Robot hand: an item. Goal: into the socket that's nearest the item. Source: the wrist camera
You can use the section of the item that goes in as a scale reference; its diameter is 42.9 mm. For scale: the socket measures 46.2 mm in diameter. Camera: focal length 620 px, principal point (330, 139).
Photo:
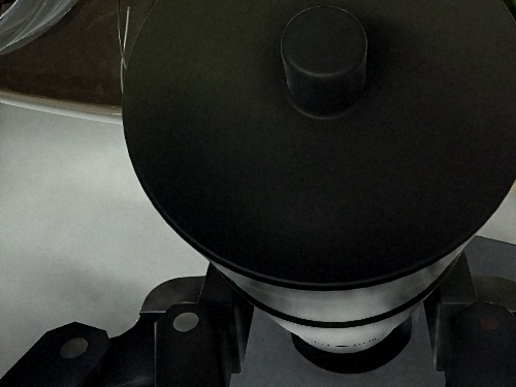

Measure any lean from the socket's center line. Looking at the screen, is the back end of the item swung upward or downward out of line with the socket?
downward
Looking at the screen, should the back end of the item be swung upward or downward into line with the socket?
upward
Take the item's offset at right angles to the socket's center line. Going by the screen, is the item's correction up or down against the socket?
The correction is down on the screen.
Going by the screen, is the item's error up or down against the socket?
The error is up on the screen.
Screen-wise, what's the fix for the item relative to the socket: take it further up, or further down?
Take it further down on the screen.
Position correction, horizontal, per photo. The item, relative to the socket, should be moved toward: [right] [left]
Right
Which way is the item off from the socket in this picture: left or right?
left
